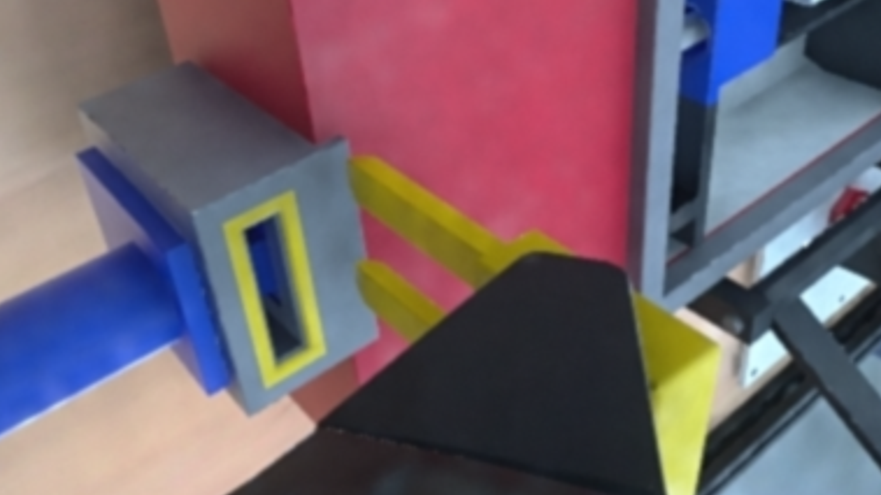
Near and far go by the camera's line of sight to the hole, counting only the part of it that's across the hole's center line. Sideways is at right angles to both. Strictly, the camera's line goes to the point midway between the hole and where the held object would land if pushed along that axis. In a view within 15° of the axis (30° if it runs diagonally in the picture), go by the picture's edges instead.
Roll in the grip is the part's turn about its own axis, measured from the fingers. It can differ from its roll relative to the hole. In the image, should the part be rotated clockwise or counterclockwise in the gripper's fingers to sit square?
counterclockwise

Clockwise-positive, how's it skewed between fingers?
+5°

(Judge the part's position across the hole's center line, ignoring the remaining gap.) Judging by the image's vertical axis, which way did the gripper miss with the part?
Up

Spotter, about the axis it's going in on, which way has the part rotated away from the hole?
Clockwise
